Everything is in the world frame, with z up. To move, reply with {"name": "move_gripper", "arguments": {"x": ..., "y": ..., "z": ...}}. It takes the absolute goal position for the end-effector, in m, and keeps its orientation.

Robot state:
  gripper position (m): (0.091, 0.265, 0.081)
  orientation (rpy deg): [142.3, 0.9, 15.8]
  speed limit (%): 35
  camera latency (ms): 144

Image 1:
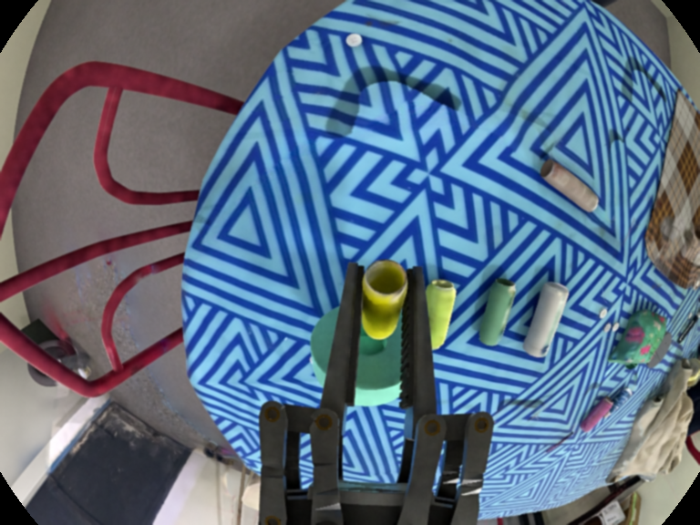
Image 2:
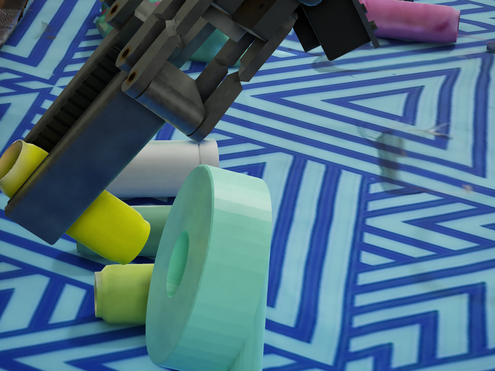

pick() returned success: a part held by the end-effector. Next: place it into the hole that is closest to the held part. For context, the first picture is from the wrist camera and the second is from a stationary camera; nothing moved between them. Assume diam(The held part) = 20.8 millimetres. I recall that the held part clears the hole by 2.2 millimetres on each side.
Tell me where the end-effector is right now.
(0.091, 0.265, 0.081)
